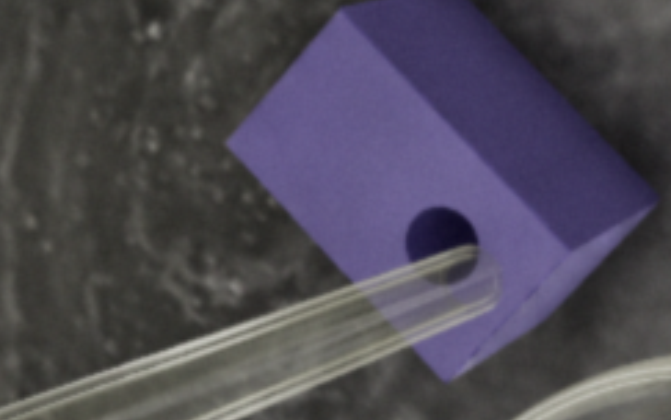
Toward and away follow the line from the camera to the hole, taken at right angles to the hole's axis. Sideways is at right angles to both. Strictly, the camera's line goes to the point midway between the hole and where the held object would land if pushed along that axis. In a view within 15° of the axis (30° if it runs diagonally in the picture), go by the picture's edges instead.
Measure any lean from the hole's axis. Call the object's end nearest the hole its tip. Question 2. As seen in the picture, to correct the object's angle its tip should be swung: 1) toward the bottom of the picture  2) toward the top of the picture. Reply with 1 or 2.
2
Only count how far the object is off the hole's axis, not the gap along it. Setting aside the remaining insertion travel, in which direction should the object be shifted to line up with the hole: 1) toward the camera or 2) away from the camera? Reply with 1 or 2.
2
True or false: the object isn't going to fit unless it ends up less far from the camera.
False
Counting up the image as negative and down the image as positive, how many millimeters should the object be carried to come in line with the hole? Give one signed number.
-6.4 mm
